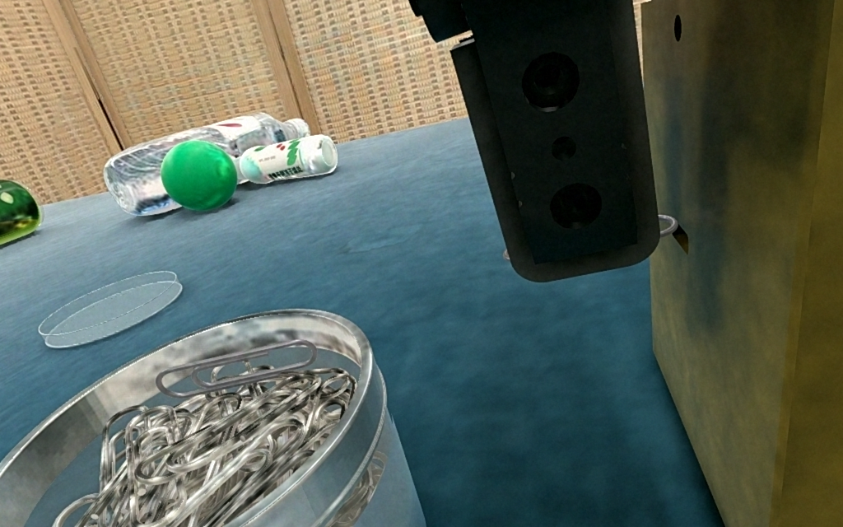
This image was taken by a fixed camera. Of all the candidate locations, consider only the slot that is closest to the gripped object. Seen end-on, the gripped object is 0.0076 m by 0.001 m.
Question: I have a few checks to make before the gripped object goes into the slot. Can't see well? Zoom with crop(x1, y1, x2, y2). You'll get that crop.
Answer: crop(620, 170, 760, 310)
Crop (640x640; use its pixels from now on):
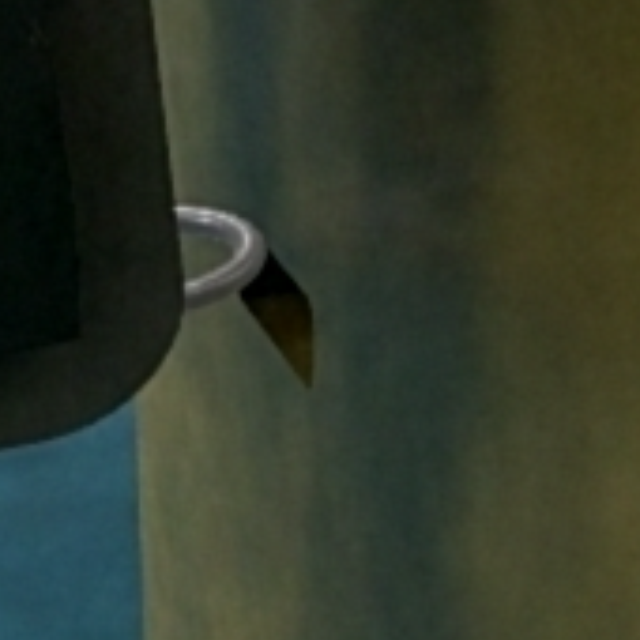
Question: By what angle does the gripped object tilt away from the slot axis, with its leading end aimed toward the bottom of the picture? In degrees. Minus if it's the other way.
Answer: -5
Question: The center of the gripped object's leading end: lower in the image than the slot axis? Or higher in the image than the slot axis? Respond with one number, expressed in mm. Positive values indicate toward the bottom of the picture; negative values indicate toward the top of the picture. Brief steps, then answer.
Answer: Leading end at (261, 238), slot at (272, 298)
Gap along the axis ≈ 1.5 mm
Pushed straight in, it lands at (308, 232)
Its miss has a component of 61.6 px toward the top of the picture
Scale that way ≈ 27.06 px/mm
Offset = 61.6 / 27.06 = 2.3 mm
Answer: -2.3
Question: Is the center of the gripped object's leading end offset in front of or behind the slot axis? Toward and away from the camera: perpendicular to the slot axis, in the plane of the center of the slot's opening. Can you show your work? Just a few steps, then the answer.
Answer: Leading end at (261, 238), slot at (272, 298)
Gap along the axis ≈ 1.5 mm
Pushed straight in, it lands at (308, 232)
Its miss has a component of 43.1 px toward the viewer
Scale that way ≈ 7.46 px/mm
Offset = 43.1 / 7.46 = 5.8 mm
Answer: in front
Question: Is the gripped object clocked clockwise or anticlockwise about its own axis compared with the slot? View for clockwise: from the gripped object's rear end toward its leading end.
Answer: clockwise
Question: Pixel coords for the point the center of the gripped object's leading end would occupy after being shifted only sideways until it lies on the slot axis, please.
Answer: (229, 304)
